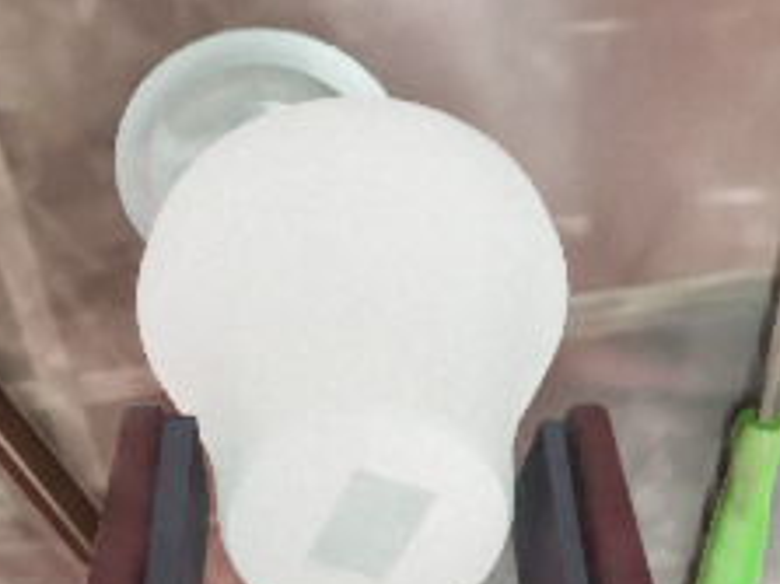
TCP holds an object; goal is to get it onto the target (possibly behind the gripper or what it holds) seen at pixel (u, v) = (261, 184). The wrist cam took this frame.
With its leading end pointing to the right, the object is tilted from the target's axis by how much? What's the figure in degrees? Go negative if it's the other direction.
-1
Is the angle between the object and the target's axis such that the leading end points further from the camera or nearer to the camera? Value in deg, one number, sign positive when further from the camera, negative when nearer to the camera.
-1
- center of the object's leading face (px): (353, 281)
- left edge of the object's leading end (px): (148, 274)
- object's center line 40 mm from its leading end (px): (365, 481)
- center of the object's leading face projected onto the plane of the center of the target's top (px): (349, 191)
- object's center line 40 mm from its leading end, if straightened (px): (362, 474)
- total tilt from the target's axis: 1 degree
